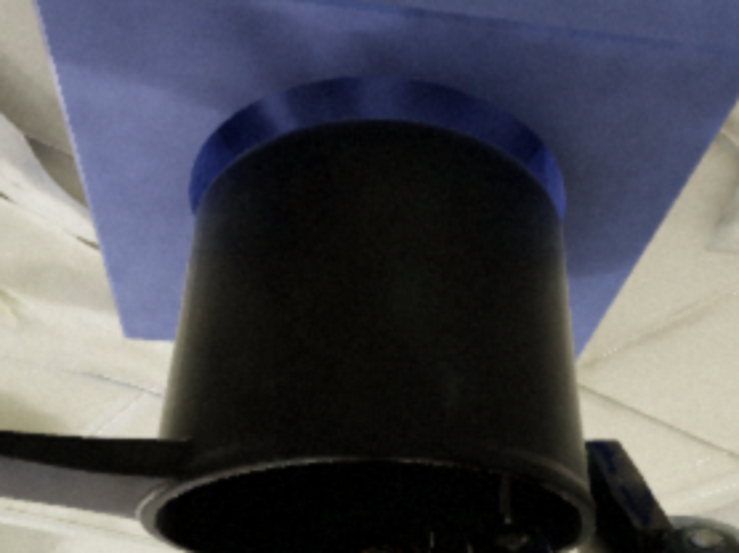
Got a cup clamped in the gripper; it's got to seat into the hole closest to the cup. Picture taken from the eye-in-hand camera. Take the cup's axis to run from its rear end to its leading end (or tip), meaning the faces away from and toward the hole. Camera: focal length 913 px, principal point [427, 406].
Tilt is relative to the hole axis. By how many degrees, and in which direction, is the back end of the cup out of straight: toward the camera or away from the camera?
2.7°, away from the camera
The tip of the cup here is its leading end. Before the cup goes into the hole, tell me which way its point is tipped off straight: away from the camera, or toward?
Toward
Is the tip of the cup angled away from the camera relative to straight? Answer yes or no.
no
